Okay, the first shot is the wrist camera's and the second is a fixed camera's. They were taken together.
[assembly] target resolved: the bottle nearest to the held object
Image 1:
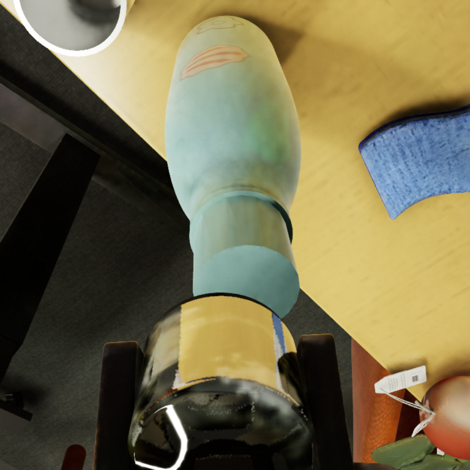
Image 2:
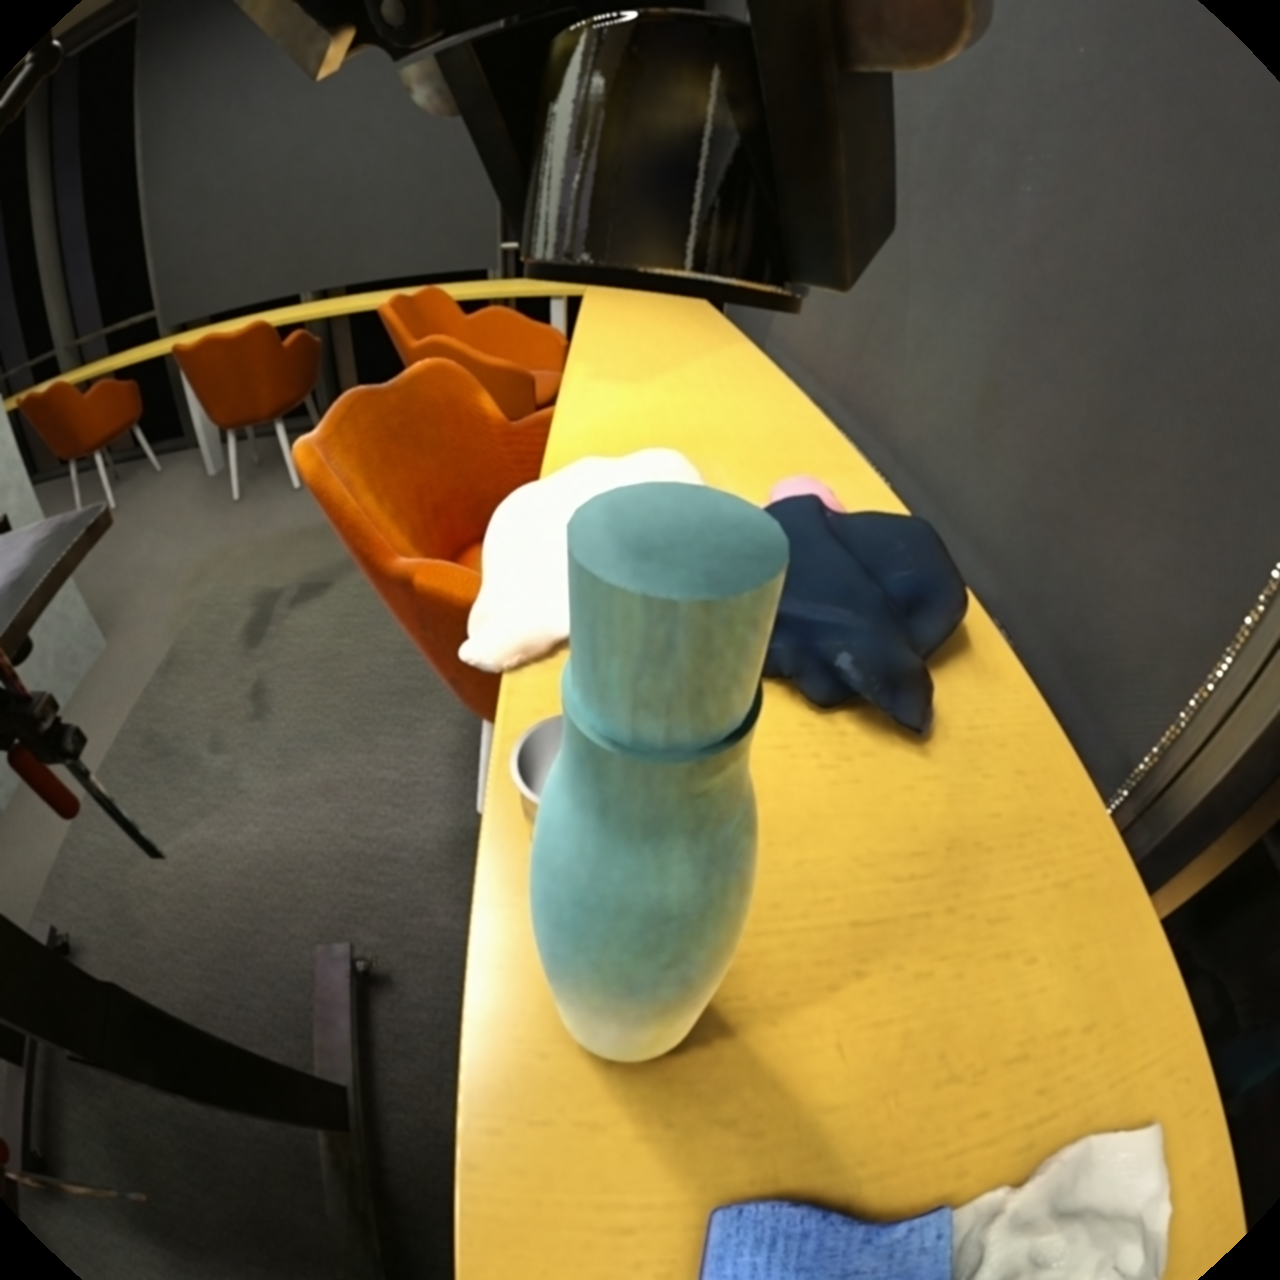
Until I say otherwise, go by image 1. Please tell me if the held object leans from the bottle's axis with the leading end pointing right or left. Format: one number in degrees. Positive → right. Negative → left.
-1

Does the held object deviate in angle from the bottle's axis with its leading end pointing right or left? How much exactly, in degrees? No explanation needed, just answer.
Left, 1°

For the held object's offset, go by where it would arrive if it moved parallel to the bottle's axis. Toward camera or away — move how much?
4.7 mm away from the camera.

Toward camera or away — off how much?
4.7 mm toward the camera.

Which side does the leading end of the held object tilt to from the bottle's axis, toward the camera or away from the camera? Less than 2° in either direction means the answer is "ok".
Away
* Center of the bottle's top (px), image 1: x=246, y=290
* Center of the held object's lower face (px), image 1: x=219, y=355
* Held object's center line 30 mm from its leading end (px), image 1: x=224, y=448
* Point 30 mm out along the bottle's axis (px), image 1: x=253, y=361
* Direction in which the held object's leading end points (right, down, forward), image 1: [-0.06, -0.42, 0.90]
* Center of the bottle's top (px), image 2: x=678, y=529
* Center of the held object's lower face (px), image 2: x=662, y=291
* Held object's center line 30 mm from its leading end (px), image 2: x=694, y=83
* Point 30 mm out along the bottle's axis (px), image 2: x=697, y=317
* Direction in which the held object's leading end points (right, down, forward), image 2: [-0.13, 0.79, 0.60]
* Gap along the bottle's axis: 32.0 mm
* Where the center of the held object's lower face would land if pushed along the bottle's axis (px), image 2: x=650, y=499
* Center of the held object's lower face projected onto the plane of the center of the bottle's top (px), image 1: x=218, y=279

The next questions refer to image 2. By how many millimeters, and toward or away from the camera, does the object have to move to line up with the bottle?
8.4 mm toward the camera.

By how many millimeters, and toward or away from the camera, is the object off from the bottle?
8.4 mm away from the camera.
